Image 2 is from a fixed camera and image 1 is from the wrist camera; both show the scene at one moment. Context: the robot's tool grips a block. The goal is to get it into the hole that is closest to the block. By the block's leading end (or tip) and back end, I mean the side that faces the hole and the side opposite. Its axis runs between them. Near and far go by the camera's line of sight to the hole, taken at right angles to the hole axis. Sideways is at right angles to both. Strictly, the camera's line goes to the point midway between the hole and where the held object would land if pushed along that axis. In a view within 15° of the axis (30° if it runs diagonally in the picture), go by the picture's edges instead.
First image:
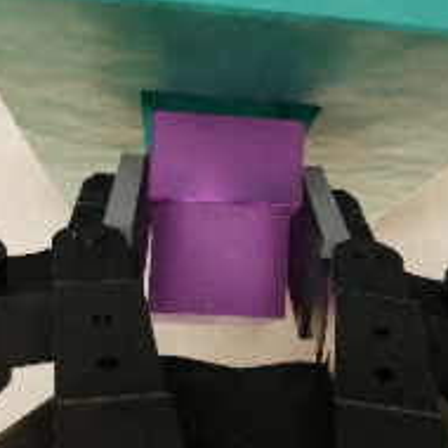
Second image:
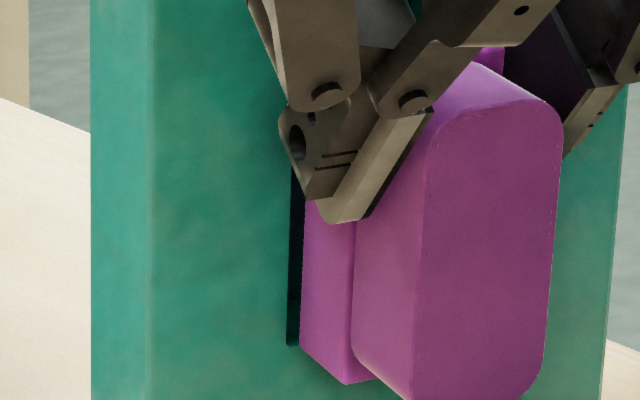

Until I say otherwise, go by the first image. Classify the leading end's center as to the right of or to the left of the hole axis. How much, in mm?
0 mm

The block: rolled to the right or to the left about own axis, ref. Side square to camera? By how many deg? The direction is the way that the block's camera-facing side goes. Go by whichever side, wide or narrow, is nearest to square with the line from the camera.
3 deg right

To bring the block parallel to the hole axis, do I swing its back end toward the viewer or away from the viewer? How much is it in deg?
1 deg toward

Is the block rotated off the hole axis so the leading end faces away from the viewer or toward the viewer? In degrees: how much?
1 deg toward

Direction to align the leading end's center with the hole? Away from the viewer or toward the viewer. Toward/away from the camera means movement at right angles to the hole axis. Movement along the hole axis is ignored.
Toward

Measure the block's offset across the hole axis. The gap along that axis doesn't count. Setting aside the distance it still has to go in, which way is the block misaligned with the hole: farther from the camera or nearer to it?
Farther

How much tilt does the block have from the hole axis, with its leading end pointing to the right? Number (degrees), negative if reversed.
-1

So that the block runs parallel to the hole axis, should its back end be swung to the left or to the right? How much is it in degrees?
1 deg left
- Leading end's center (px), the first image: x=218, y=155
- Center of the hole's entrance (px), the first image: x=219, y=147
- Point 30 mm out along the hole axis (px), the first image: x=212, y=274
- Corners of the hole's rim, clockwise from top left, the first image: x=140, y=89, x=323, y=105, x=273, y=187, x=147, y=177
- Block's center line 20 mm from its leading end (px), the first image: x=214, y=238
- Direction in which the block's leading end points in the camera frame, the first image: [0.04, -0.98, 0.17]
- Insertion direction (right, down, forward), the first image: [0.05, -0.98, 0.20]
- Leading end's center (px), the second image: x=376, y=184
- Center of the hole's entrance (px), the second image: x=374, y=168
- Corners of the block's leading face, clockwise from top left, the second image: x=312, y=34, x=456, y=16, x=434, y=321, x=298, y=348
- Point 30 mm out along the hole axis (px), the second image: x=456, y=223
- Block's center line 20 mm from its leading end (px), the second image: x=430, y=223
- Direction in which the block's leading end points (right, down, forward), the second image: [-0.48, -0.36, 0.80]
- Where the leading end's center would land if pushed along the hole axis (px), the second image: x=373, y=182
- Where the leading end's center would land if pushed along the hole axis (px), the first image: x=218, y=151
